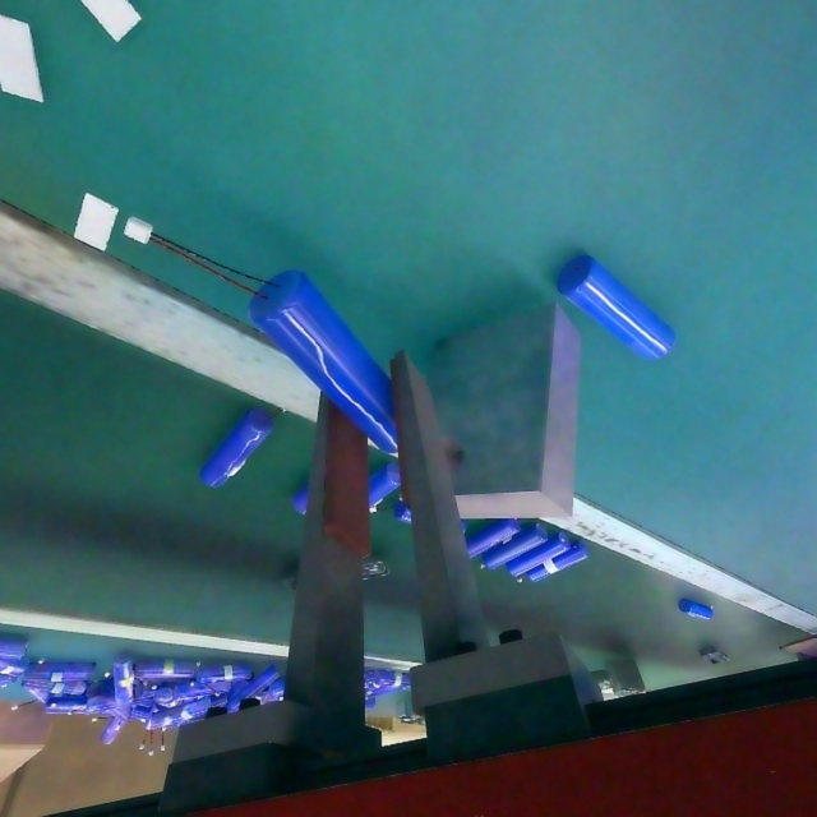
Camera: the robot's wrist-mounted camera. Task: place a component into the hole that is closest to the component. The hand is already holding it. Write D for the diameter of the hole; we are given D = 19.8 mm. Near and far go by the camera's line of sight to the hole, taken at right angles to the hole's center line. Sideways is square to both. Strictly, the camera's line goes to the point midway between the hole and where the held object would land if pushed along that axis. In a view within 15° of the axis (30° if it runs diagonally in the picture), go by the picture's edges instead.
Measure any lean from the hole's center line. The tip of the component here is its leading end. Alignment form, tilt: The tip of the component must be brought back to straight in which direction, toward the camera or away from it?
The tip must be brought back 7° toward the camera.

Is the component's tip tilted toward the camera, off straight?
No.

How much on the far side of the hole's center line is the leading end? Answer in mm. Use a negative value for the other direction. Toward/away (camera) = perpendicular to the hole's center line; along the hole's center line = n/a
-2.5

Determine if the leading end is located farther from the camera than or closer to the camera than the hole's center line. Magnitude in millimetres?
2.5 mm closer

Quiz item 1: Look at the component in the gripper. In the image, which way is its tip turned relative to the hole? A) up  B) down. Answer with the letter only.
B

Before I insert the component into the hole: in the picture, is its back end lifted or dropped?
Lifted
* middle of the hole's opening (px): (441, 458)
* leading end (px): (399, 432)
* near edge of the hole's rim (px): (457, 469)
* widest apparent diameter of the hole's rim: 51 px
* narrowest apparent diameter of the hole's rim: 36 px
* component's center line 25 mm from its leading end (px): (361, 390)
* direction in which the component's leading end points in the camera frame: [0.46, 0.56, 0.69]
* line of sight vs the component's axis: 45 deg
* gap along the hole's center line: 26.7 mm
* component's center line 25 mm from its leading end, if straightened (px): (348, 397)
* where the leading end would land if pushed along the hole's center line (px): (444, 463)
